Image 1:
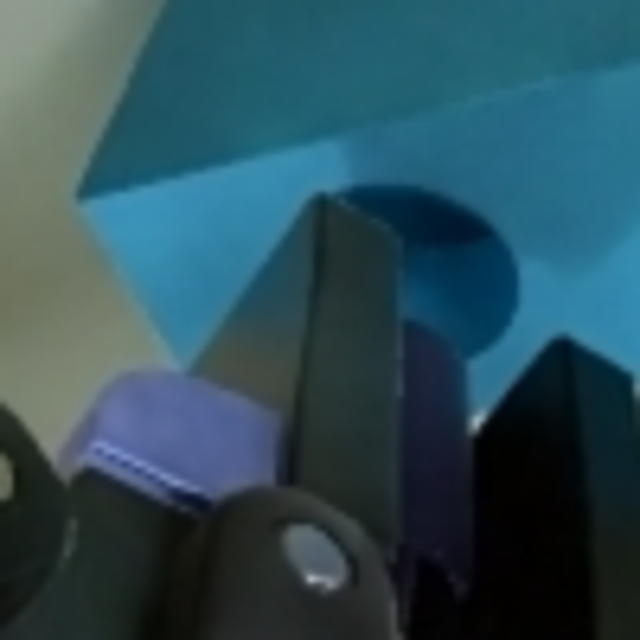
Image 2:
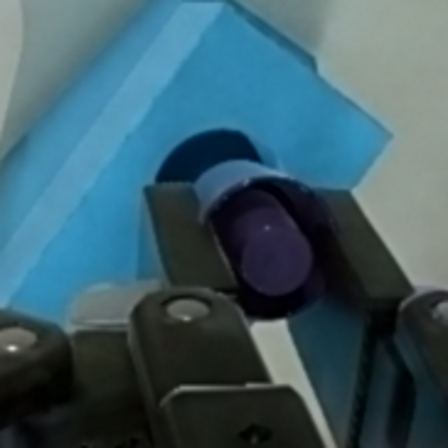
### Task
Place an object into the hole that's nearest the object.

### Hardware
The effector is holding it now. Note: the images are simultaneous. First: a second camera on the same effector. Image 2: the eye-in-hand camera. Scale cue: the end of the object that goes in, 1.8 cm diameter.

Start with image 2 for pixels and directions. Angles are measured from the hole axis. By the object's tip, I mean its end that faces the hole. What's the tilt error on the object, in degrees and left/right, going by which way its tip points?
2° right
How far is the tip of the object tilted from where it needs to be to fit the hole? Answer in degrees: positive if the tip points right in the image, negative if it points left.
+2°
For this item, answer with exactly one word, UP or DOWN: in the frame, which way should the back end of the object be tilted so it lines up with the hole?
UP
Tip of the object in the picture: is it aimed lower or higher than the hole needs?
higher
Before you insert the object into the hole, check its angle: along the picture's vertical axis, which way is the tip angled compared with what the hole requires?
Up
